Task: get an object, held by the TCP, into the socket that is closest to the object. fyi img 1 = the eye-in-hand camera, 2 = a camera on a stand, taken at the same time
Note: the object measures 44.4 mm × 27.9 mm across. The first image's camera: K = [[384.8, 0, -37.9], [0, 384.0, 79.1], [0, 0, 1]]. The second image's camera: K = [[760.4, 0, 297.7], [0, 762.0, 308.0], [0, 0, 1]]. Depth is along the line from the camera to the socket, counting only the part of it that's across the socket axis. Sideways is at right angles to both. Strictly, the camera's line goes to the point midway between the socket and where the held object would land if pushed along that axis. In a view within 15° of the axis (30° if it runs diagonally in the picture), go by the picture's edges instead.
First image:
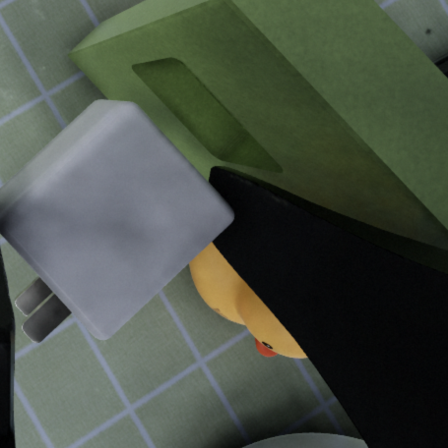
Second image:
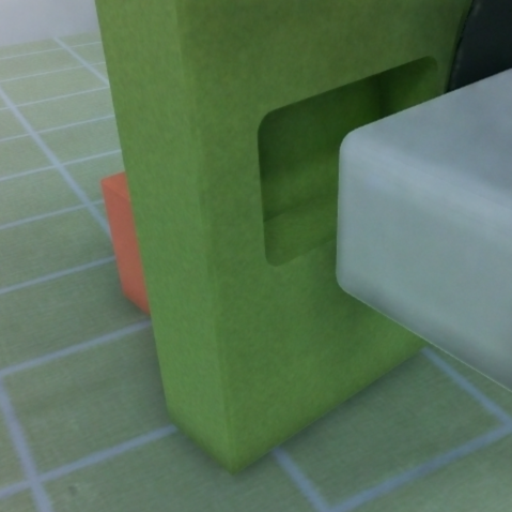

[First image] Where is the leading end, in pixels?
(163, 148)

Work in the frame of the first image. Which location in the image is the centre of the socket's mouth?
(198, 113)

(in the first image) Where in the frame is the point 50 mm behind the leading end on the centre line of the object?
(43, 260)

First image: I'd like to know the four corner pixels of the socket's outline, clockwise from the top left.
(128, 65), (177, 55), (289, 175), (216, 159)

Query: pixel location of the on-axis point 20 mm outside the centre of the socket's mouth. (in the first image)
(155, 156)

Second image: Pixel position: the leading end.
(422, 170)

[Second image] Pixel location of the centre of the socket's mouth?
(355, 158)

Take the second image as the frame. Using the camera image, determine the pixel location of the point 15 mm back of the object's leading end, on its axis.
(496, 202)

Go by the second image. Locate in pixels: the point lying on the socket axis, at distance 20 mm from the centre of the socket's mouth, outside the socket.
(439, 191)

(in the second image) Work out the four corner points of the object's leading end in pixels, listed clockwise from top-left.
(333, 132), (510, 64), (488, 199), (329, 284)

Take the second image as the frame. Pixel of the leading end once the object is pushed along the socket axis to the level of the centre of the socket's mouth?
(348, 143)

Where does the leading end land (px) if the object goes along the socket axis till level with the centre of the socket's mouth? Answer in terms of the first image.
(202, 109)

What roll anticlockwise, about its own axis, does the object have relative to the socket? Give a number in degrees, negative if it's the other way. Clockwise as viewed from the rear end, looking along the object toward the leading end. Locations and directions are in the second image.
-0.2

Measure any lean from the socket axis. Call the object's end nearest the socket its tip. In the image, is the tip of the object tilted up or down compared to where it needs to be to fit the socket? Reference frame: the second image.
up

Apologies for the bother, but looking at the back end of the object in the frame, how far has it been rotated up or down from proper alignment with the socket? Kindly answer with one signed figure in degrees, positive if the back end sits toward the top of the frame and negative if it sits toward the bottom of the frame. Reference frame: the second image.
-2.3°

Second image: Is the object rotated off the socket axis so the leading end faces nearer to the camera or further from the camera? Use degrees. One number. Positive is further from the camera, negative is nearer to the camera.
-0.8

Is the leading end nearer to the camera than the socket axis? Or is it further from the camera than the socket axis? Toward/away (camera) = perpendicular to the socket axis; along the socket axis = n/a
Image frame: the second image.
Nearer

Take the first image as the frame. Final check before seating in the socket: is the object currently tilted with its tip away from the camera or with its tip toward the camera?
It is tilted with its tip 1.9° toward the camera.

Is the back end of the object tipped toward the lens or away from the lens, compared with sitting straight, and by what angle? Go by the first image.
Away from the lens, 1.9°
